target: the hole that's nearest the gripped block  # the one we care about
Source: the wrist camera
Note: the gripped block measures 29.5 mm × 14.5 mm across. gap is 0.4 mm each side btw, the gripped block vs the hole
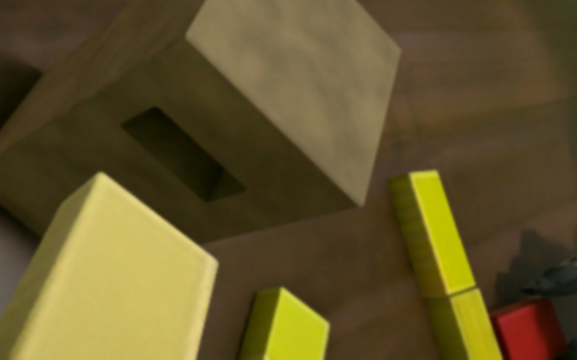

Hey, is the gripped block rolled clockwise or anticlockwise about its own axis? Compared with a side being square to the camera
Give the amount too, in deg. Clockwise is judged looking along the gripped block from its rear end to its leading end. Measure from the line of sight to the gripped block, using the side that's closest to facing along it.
clockwise, 23.6 deg
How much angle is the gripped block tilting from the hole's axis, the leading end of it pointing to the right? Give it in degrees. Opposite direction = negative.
-5.0
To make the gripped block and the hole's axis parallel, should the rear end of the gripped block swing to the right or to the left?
left
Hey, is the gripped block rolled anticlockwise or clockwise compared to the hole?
anticlockwise
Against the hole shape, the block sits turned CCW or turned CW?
CCW
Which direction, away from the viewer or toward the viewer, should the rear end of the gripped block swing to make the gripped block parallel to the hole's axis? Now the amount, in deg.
away, 11.9 deg
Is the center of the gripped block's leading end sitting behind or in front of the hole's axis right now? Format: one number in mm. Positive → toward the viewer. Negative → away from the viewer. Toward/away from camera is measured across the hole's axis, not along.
12.0
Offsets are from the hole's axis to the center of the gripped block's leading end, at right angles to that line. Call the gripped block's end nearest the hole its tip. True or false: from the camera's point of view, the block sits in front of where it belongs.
True
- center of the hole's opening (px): (182, 157)
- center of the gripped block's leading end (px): (140, 230)
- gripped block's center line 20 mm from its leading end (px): (106, 320)
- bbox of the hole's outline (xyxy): [118, 105, 248, 203]
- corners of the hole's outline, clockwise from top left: (118, 125), (156, 105), (248, 190), (206, 203)
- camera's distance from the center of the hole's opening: 15.1 cm
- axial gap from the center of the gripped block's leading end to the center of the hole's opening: 27.8 mm
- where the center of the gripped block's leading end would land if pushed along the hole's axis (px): (192, 127)
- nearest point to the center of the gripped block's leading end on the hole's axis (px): (133, 257)
